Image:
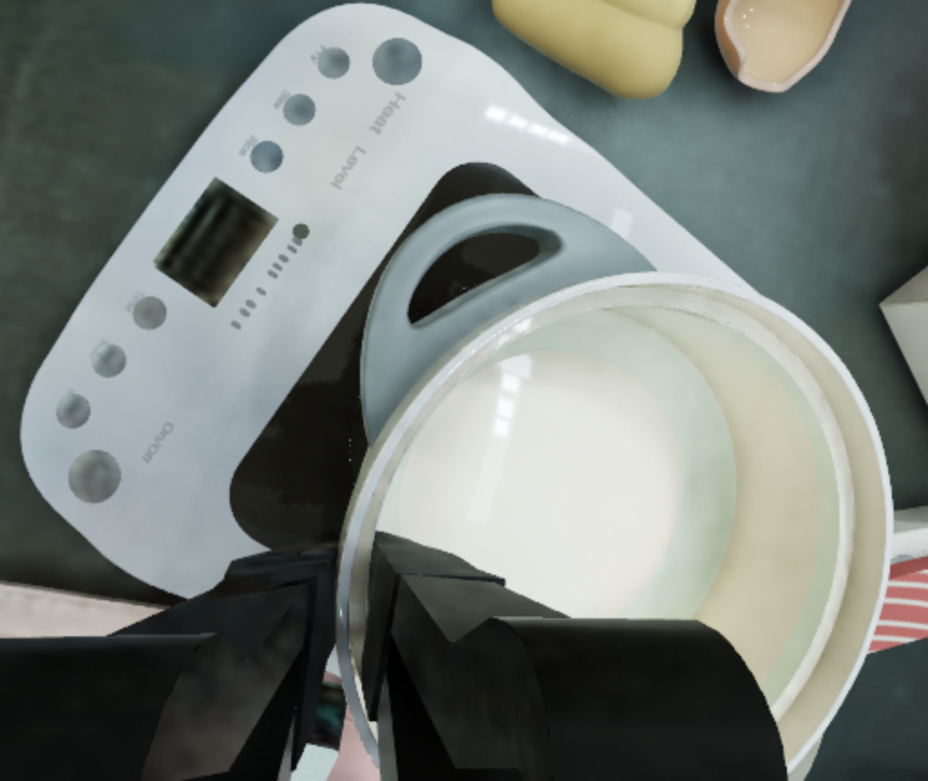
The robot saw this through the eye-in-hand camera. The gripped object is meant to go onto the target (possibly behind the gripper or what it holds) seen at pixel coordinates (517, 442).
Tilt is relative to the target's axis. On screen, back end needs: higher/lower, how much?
Higher, 2°
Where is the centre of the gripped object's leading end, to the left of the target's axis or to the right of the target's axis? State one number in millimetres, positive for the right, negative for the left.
7.4
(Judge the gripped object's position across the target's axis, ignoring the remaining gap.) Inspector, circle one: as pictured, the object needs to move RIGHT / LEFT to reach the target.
Left
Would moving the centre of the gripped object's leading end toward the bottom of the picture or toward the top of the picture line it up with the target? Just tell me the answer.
Up
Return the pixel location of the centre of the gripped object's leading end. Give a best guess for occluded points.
(548, 498)
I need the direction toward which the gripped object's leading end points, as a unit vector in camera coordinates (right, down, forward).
[-0.30, -0.11, 0.95]
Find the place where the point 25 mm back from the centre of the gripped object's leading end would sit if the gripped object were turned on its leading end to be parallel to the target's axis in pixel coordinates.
(580, 526)
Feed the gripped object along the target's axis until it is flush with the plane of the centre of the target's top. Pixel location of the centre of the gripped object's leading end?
(543, 494)
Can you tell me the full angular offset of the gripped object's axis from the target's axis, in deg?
4
